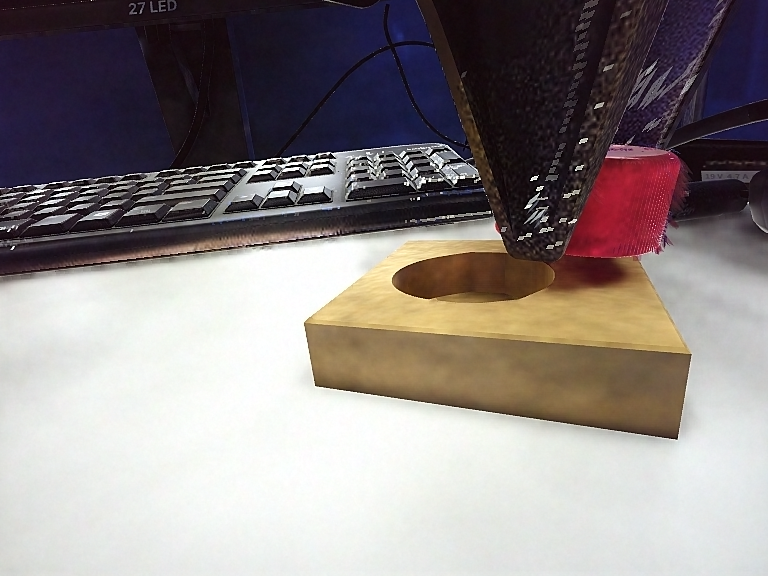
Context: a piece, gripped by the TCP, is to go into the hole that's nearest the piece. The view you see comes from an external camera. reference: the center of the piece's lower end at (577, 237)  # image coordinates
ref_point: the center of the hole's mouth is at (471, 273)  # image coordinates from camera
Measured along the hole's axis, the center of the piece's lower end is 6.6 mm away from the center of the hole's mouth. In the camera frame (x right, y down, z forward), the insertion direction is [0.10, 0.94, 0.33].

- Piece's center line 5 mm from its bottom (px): (581, 214)
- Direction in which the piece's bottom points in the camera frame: [0.00, 0.91, 0.41]
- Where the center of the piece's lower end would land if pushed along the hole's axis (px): (575, 267)
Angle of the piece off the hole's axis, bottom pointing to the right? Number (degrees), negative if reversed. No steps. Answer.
-6.9
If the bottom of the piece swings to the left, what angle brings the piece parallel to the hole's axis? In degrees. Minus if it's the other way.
-6.9
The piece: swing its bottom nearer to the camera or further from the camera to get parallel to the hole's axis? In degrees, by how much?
Nearer, 2.6°
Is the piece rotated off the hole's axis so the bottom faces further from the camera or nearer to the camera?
Further
